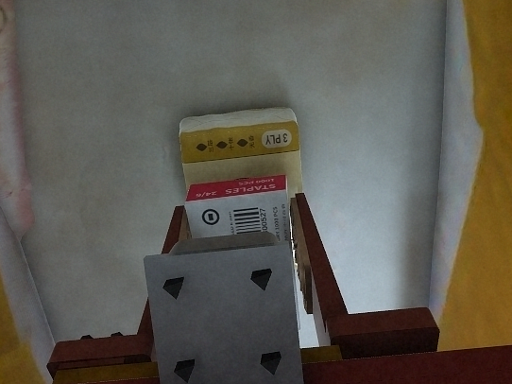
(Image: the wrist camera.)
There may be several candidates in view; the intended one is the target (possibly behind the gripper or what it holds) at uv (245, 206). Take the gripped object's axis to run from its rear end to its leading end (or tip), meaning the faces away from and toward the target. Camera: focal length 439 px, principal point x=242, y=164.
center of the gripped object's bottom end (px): x=247, y=249
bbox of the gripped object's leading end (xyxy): [189, 173, 296, 313]
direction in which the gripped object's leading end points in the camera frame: [-0.01, -0.44, 0.90]
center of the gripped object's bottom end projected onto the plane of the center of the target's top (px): x=246, y=226
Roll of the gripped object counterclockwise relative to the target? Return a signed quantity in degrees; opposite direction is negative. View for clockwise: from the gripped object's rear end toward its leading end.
0
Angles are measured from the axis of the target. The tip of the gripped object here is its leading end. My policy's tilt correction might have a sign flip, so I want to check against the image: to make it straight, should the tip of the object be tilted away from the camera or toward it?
The tip should be tilted away from the camera.
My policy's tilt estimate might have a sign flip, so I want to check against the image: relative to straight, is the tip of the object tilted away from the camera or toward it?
The tip is tilted toward the camera.
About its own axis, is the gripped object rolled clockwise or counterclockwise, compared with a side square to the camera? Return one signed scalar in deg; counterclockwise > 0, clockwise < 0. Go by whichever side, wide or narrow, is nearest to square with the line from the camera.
+5
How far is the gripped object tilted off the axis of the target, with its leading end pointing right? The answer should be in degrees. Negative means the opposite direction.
0
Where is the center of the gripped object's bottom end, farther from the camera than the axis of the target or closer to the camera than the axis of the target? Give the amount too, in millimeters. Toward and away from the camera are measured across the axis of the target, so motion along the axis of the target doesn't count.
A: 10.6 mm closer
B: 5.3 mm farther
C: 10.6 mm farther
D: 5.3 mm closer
C
